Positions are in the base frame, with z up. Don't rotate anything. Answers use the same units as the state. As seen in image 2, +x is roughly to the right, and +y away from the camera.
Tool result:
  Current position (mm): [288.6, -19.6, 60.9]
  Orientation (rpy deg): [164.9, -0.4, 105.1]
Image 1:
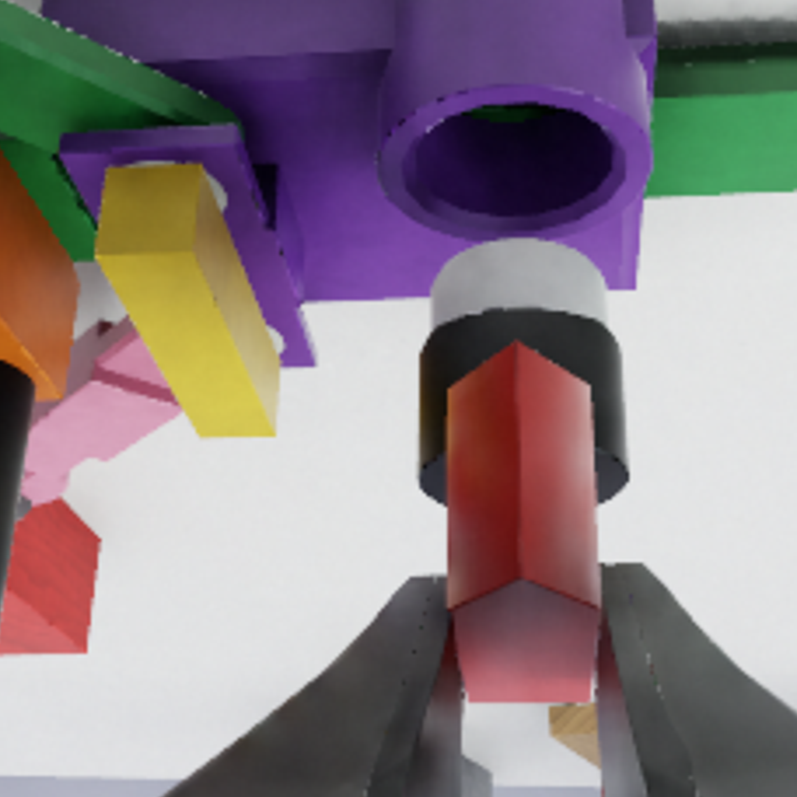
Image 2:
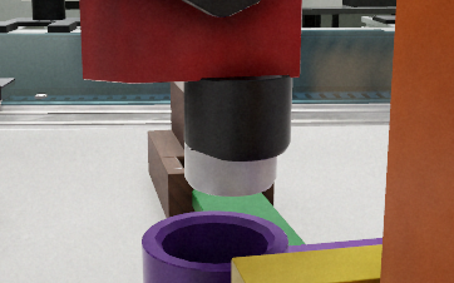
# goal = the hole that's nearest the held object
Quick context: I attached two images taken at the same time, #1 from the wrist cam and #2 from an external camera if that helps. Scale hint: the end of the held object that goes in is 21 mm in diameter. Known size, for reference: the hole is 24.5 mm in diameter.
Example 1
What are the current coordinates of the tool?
[288.6, -19.6, 60.9]
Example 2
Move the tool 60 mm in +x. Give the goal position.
[348.6, -19.6, 60.9]
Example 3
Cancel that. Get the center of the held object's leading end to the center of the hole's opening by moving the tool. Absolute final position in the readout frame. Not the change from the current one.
[285.1, -20.6, 47.9]
